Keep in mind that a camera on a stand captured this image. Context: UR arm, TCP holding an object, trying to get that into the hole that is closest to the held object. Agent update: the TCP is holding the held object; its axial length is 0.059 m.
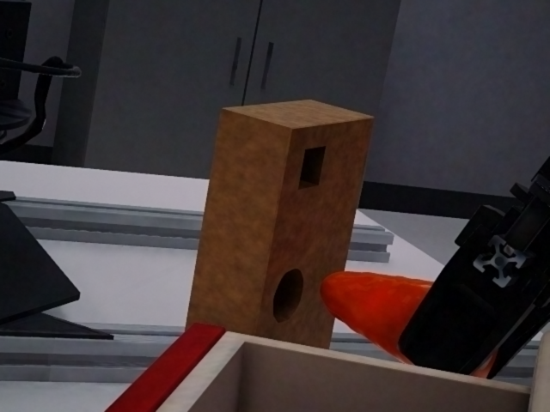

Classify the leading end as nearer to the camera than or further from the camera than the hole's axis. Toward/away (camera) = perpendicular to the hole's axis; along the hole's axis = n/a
further
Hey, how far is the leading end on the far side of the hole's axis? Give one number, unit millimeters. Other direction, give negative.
5.0
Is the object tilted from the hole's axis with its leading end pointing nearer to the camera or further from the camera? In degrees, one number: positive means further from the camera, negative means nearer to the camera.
-1
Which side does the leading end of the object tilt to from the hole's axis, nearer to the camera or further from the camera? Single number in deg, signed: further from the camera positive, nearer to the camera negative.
-1
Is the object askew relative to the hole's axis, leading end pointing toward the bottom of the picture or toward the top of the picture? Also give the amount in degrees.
up, 1°
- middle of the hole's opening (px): (288,295)
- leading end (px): (322,285)
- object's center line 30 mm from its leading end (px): (403,315)
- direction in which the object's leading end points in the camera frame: [-0.84, -0.29, 0.46]
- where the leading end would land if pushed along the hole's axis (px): (301,278)
